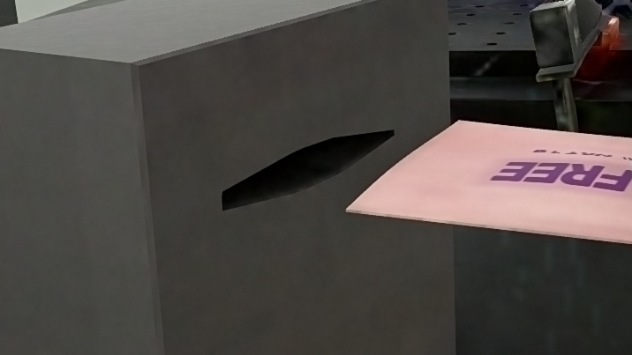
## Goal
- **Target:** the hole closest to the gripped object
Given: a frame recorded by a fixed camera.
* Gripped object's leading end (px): (406, 158)
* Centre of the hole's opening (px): (316, 164)
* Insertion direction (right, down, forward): [-0.78, -0.11, 0.61]
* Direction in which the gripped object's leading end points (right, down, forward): [-0.88, -0.10, 0.46]
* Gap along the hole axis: 22.8 mm
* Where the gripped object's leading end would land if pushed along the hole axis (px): (249, 134)
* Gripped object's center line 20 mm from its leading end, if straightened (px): (575, 184)
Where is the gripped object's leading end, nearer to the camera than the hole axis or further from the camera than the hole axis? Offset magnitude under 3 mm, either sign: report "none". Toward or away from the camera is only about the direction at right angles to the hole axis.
Nearer
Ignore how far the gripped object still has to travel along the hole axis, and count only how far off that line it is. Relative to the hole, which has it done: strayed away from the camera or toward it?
toward
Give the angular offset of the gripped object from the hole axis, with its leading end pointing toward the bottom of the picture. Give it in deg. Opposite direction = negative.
2
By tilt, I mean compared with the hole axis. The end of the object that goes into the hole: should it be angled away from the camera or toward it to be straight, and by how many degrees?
Away from the camera, 11°
